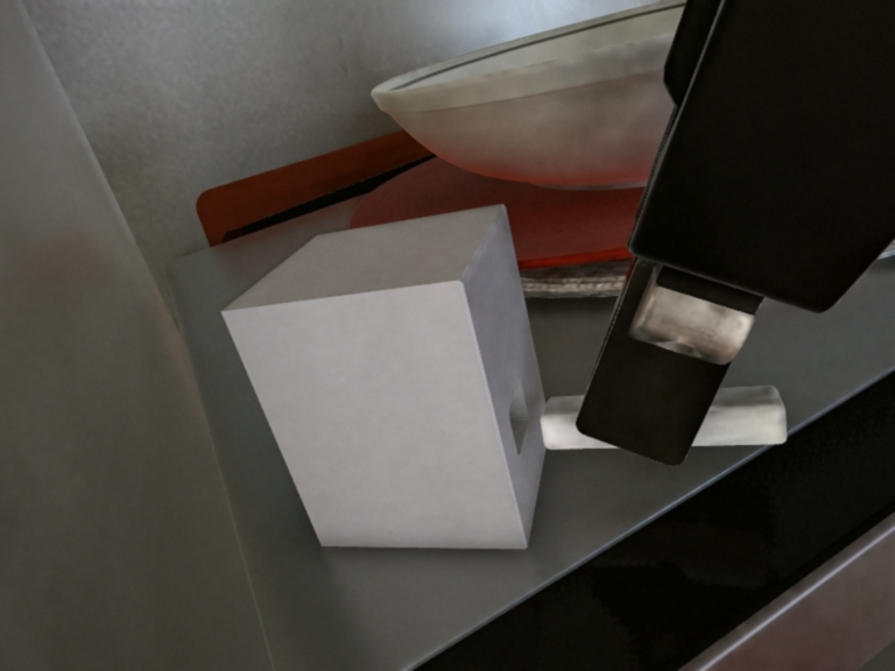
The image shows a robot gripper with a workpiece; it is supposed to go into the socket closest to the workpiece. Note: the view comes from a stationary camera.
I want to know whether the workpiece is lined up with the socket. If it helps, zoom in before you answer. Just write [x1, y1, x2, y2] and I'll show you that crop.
[460, 250, 800, 590]
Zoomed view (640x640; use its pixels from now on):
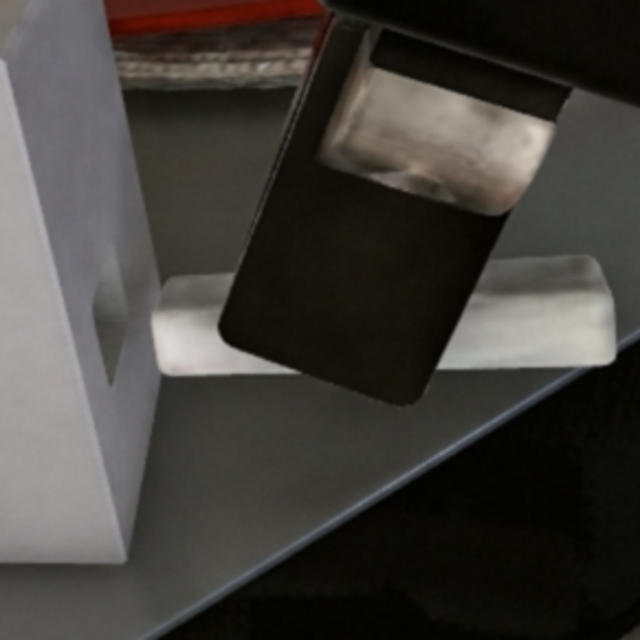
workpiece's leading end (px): [161, 325]
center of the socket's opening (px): [111, 312]
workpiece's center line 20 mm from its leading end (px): [335, 318]
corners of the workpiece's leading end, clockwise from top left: [164, 273], [174, 335], [157, 380], [146, 314]
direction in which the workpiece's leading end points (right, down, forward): [-0.93, 0.09, 0.35]
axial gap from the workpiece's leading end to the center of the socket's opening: 5.1 mm
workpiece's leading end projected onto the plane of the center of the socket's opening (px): [118, 327]
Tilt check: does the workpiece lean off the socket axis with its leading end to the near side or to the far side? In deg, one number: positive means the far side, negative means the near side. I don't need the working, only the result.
1.6
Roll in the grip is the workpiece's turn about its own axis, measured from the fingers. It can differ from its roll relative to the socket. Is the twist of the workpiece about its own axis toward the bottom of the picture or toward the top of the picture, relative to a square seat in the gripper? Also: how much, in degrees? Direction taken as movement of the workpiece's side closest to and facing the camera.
2.0 degrees up
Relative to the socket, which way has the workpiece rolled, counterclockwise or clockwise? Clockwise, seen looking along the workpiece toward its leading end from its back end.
clockwise
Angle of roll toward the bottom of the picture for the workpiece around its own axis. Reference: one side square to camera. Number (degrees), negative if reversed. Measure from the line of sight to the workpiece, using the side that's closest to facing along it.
24.9
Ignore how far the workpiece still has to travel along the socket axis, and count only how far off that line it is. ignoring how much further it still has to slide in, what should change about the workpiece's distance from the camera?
make it closer
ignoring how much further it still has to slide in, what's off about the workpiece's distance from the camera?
it's too far
